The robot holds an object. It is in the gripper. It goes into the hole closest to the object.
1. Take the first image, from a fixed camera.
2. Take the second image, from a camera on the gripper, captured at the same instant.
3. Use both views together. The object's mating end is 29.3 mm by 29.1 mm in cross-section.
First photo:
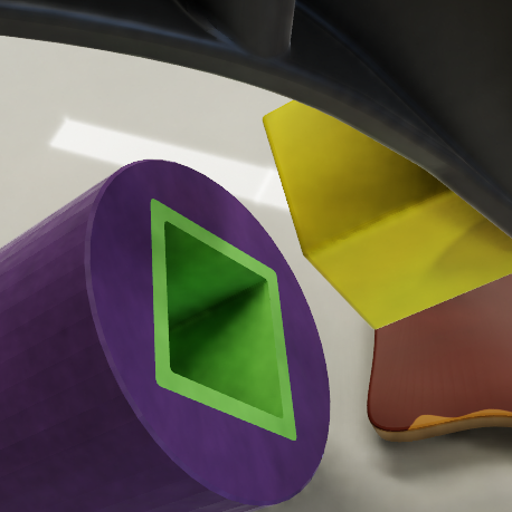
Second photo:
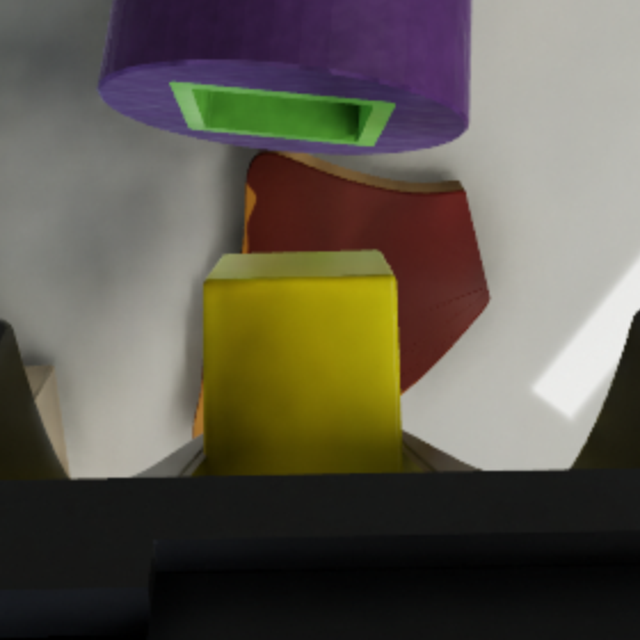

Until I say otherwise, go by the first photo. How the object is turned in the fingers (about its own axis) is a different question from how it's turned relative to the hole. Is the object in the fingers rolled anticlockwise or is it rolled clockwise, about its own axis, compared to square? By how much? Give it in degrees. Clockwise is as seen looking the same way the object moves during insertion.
2 deg anticlockwise

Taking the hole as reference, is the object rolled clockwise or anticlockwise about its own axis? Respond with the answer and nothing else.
anticlockwise

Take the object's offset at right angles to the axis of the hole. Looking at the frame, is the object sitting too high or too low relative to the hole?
Too high

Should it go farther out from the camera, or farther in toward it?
Farther out from the camera, 0.8 mm.

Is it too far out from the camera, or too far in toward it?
Too far in toward the camera, 0.8 mm.

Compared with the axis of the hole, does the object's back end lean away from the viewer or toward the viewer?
away

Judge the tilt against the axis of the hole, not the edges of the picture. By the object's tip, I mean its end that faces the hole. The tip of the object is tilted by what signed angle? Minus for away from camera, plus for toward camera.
+14°
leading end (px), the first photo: x=317, y=225
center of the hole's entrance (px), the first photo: x=224, y=320
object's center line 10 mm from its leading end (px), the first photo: x=372, y=199
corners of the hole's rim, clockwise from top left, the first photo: x=163, y=219, x=267, y=279, x=283, y=419, x=170, y=371
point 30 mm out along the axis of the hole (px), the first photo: x=364, y=253
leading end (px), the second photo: x=300, y=263
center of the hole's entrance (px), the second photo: x=281, y=117
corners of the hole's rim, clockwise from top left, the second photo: x=191, y=88, x=373, y=105, x=357, y=141, x=205, y=127
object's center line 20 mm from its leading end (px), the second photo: x=304, y=391
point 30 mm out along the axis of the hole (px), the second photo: x=264, y=291
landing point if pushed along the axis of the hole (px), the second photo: x=313, y=113
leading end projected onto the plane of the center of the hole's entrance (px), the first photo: x=203, y=284
